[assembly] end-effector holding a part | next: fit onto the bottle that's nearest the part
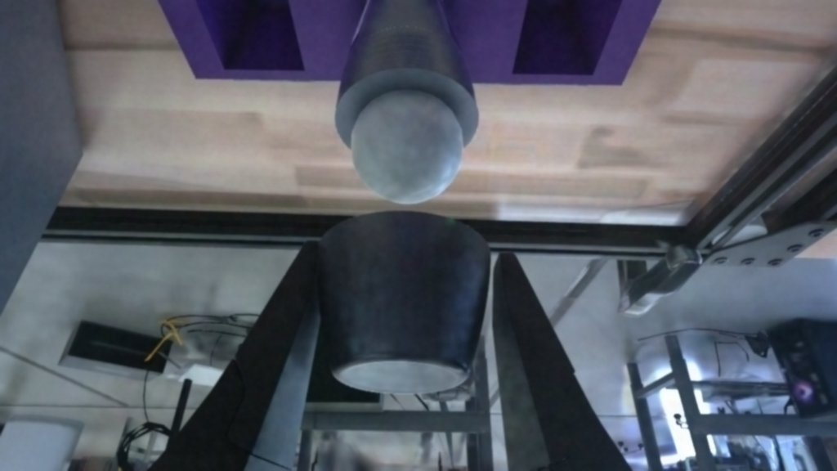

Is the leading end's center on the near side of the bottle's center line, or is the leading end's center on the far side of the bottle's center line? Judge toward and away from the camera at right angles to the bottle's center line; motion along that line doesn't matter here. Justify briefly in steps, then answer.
Leading end at (404, 258), bottle at (406, 192)
Gap along the axis ≈ 20.6 mm
Pushed straight on, it lands at (406, 195)
Its miss has a component of 3.3 px to the far side
Scale that way ≈ 2.12 px/mm
Offset = 3.3 / 2.12 = 1.6 mm
Answer: far side
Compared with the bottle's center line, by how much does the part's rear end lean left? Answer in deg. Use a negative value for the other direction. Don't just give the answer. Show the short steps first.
Leading end at (404, 258)
30 mm back along its center line: (399, 373)
If it were straight, that would be at (400, 373)
The difference has a component of 0.7 px left
At about 4.37 px/mm, that's 0.7 / 4.37 = 0.2 mm
Its rear end leans asin(0.2 / 30) = 0° that way
Answer: 0
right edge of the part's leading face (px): (489, 262)
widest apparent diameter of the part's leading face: 174 px
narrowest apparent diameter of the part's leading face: 84 px
